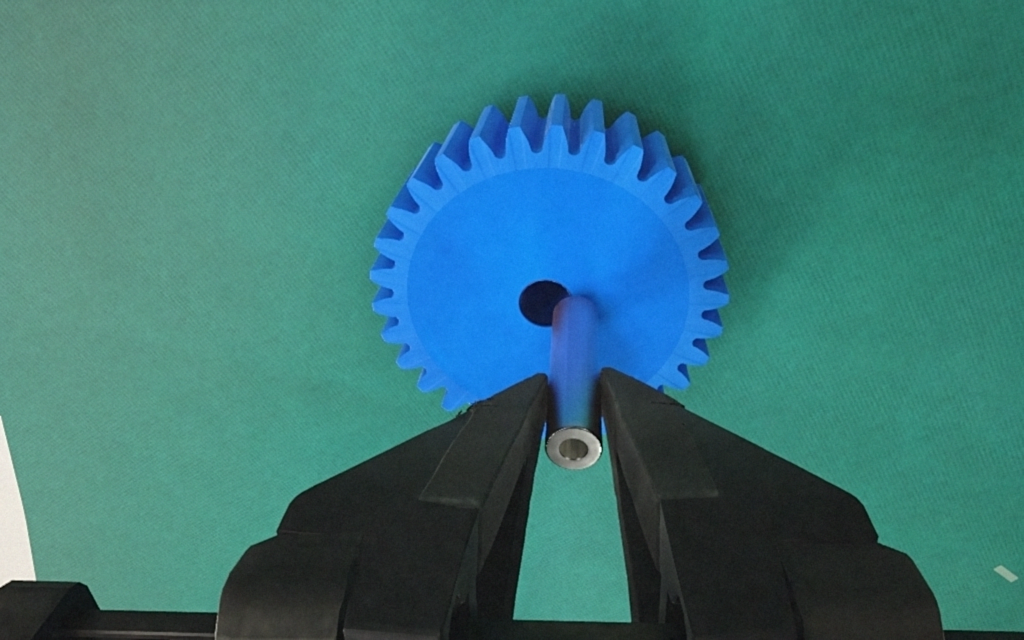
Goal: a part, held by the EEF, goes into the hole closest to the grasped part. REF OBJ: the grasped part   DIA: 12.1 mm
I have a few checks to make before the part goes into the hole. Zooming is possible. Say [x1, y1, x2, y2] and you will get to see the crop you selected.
[480, 240, 670, 430]
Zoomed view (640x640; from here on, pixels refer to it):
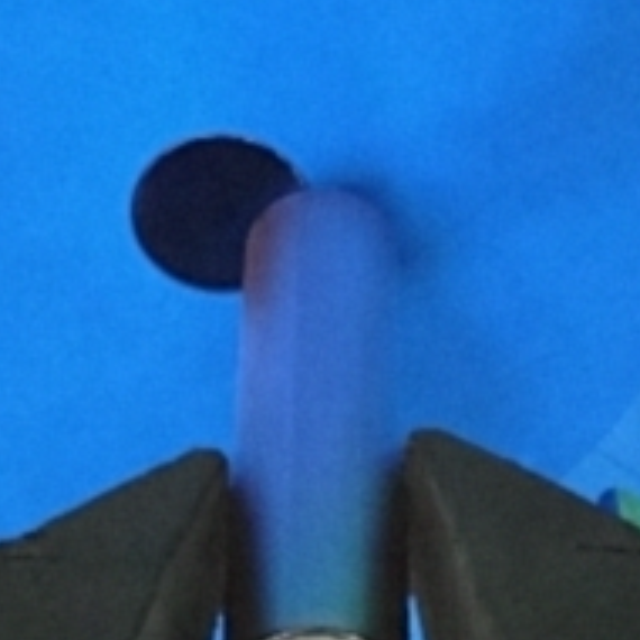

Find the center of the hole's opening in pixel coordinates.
(221, 215)

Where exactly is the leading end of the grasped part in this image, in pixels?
(321, 251)

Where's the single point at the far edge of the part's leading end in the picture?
(316, 313)

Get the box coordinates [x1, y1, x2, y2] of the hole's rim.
[136, 139, 307, 288]

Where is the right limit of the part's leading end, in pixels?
(396, 255)

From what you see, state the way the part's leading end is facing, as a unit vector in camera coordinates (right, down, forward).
[0.08, -0.53, 0.84]

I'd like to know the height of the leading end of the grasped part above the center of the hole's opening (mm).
2 mm

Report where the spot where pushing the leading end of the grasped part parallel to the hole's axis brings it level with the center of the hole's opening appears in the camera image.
(321, 240)

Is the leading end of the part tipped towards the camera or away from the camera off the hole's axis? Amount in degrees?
towards, 1.3°

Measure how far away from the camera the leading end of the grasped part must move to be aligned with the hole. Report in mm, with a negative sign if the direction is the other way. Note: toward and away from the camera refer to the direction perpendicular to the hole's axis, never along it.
-2
